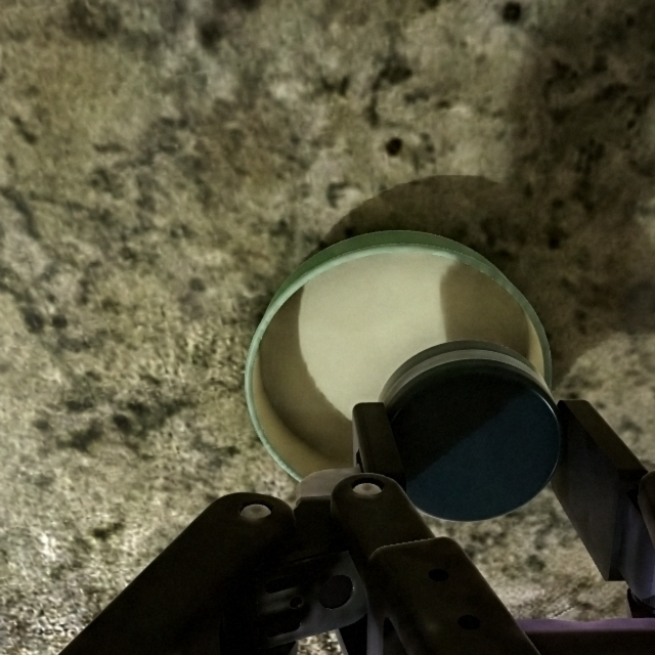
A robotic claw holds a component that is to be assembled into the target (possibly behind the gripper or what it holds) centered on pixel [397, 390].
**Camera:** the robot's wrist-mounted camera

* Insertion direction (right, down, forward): [0.01, -0.44, 0.90]
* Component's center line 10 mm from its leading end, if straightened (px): [469, 442]
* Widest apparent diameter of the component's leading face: 177 px
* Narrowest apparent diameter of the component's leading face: 148 px
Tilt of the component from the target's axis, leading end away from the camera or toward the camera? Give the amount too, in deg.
Away, 1°
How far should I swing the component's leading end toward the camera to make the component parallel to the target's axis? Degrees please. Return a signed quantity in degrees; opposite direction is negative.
1
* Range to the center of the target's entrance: 18.0 cm
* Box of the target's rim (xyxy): [252, 252, 543, 506]
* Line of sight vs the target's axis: 31°
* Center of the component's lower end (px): [462, 417]
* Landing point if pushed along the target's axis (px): [456, 397]
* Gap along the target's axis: 8.6 mm
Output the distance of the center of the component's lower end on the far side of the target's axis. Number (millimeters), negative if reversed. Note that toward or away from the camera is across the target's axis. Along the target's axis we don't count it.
5.3
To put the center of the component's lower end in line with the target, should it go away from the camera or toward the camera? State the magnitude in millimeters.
Toward, 5.3 mm
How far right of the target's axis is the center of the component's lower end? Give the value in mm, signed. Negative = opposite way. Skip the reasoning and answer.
13.4
